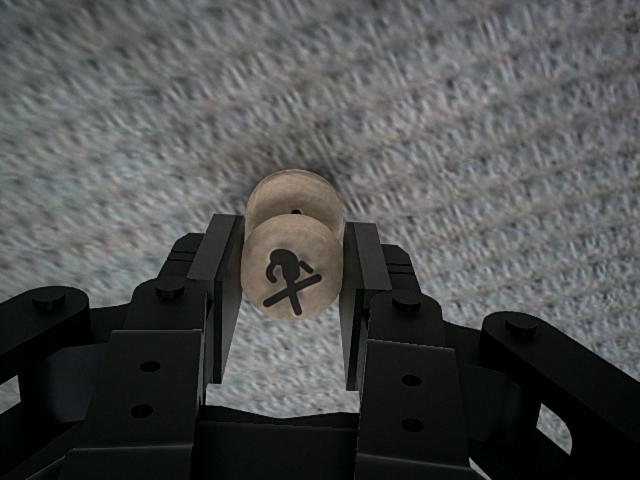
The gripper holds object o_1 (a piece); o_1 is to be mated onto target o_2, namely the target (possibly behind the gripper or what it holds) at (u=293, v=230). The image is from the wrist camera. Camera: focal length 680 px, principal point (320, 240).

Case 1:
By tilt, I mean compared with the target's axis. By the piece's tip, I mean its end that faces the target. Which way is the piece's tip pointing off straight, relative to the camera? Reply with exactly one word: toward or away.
away
